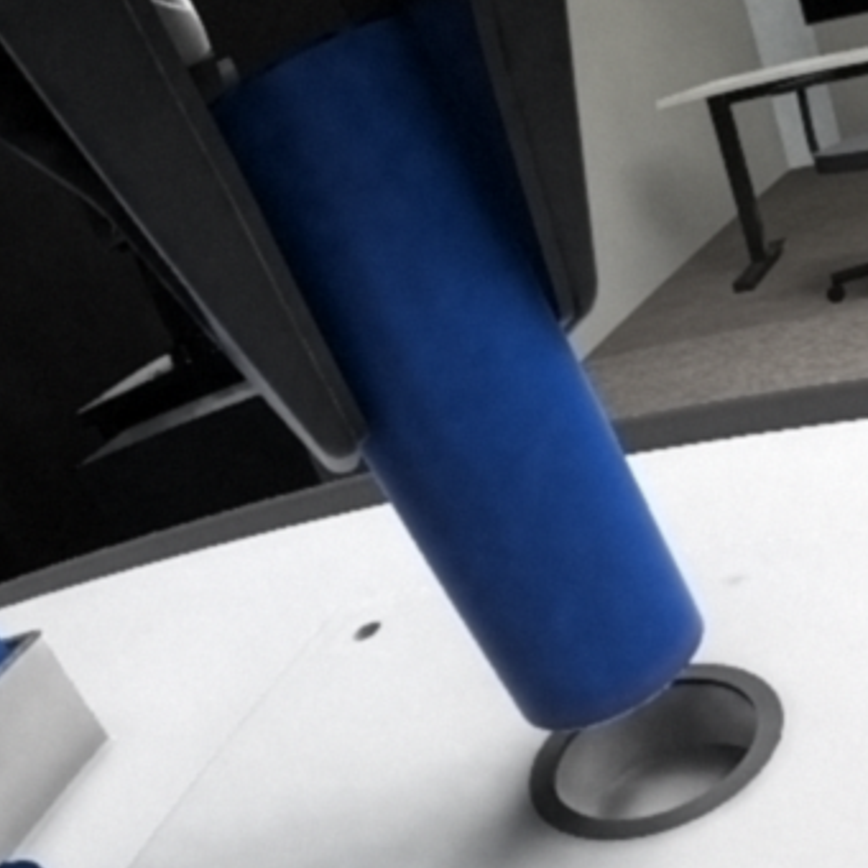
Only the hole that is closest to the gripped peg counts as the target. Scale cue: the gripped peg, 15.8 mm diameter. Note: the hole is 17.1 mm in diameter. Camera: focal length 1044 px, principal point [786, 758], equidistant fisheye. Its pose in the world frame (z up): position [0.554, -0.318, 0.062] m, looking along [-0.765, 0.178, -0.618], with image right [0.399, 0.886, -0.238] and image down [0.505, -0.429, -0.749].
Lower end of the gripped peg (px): [612, 665]
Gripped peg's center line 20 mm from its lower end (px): [490, 444]
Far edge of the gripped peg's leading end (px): [595, 623]
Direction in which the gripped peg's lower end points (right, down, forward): [0.34, 0.72, 0.61]
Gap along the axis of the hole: 7 mm
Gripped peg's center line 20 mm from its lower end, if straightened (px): [519, 432]
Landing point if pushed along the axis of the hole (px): [640, 732]
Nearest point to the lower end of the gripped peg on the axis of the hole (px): [625, 675]
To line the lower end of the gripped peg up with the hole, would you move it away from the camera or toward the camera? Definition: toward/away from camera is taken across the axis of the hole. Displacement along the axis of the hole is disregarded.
Toward
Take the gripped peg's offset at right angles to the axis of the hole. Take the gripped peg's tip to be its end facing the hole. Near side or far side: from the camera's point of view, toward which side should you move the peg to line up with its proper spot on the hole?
Near side
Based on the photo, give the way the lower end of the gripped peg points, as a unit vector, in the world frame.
[0.03, 0.10, -0.99]
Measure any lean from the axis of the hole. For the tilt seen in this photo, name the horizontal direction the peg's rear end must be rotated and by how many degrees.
Right, 6°
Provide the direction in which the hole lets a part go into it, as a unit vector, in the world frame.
[0.00, 0.00, -1.00]
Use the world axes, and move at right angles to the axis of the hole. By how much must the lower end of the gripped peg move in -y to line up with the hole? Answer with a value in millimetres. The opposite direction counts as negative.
0
